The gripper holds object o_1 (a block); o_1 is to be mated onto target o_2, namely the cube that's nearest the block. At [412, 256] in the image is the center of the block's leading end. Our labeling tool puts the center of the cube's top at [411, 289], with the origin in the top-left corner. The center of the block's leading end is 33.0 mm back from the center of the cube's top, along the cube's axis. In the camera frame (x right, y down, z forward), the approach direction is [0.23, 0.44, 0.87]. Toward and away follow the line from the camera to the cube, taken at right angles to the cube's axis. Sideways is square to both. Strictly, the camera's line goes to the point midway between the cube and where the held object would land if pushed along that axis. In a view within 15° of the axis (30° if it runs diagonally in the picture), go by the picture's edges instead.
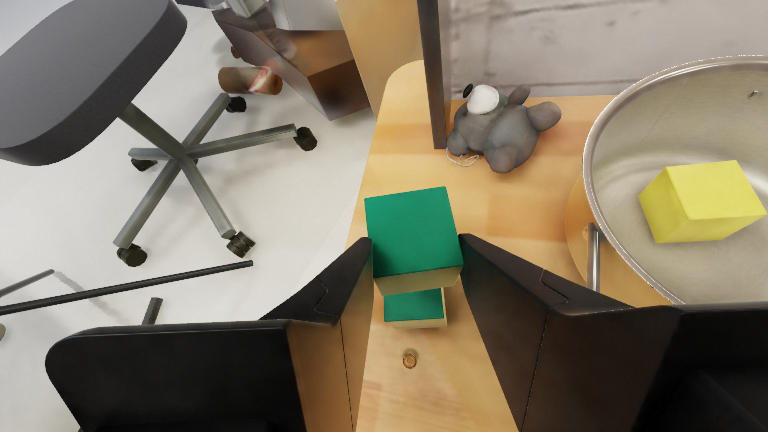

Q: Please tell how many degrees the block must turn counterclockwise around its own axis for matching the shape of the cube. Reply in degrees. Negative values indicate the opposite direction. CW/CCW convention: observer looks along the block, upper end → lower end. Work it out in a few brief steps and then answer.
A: Across its lower end, its midline runs from [377, 261] to [447, 251]
Matched to the cube, that would run from [377, 258] to [447, 254]
So it's rolled about 6° counterclockwise
So: -6

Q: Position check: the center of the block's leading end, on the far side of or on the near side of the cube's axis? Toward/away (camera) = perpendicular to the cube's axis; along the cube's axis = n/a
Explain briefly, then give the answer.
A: Lower end at [412, 256], cube at [411, 289]
Gap along the axis ≈ 33.0 mm
Pushed straight on, it lands at [421, 278]
Its miss has a component of 5.3 px to the far side
Scale that way ≈ 1.96 px/mm
Offset = 5.3 / 1.96 = 2.7 mm
So: Far side

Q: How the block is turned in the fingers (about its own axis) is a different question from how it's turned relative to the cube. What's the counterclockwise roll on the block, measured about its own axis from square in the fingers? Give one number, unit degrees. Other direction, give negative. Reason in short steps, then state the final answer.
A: Across its lower end, its midline runs from [377, 261] to [447, 251]
Square in the fingers, that would run from [377, 258] to [447, 254]
So it's rolled about 5° counterclockwise
So: 5

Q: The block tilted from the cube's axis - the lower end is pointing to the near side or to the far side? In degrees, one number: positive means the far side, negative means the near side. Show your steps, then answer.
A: Lower end at [412, 256]
20 mm back along its center line: [411, 238]
If it were straight, that would be at [403, 237]
The difference has a component of 4.2 px to the near side
At about 2.56 px/mm, that's 4.2 / 2.56 = 1.6 mm
Its upper end leans asin(1.6 / 20) = 5° that way, so its lower end points to the far side
So: 5
